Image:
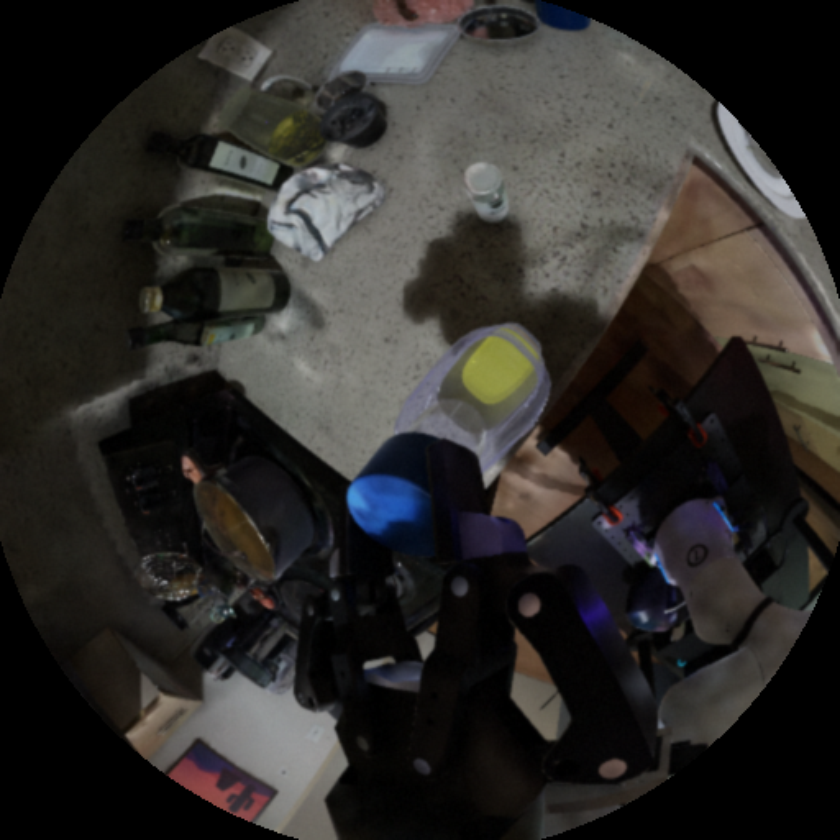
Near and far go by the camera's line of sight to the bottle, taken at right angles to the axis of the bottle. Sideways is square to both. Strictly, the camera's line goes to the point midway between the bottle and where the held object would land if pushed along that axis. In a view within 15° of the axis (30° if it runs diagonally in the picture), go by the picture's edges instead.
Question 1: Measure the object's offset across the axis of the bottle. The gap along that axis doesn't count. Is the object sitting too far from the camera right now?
Yes

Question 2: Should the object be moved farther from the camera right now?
No

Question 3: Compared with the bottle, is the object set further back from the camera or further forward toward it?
Further back

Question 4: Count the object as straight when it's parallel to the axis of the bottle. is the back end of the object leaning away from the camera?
yes

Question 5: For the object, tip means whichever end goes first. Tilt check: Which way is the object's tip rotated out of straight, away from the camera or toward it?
The tip is rotated 10° toward the camera.
